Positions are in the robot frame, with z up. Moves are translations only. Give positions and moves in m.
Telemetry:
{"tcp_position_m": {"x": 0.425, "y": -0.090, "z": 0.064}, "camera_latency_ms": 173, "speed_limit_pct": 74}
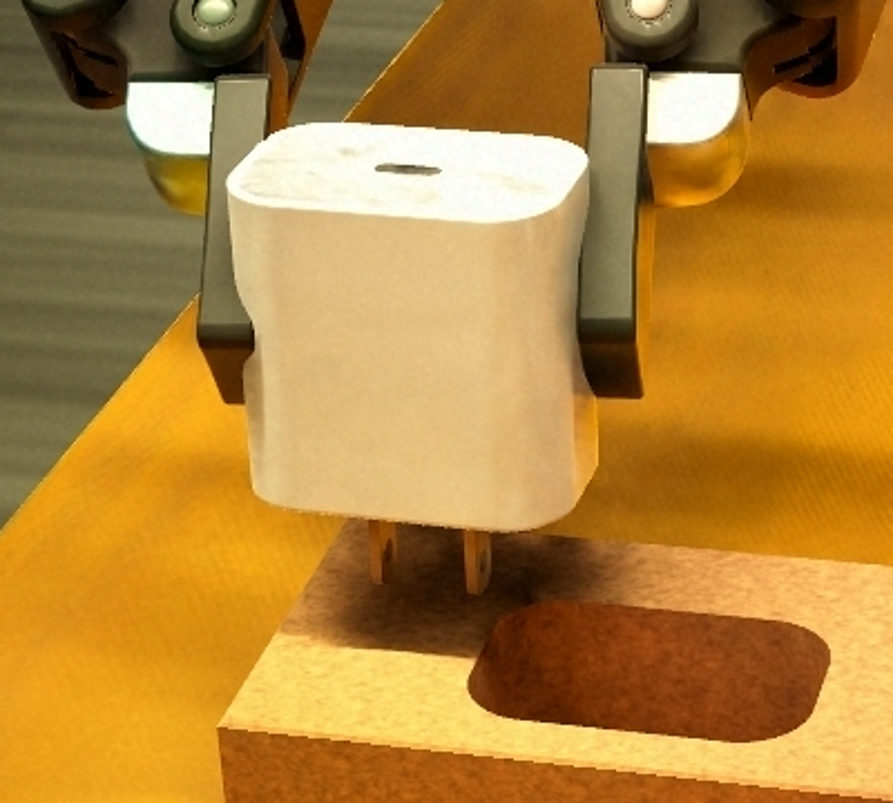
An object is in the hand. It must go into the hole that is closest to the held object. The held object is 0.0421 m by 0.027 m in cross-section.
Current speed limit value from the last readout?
74%
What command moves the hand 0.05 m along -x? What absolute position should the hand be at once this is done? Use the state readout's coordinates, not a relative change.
{"x": 0.375, "y": -0.090, "z": 0.064}
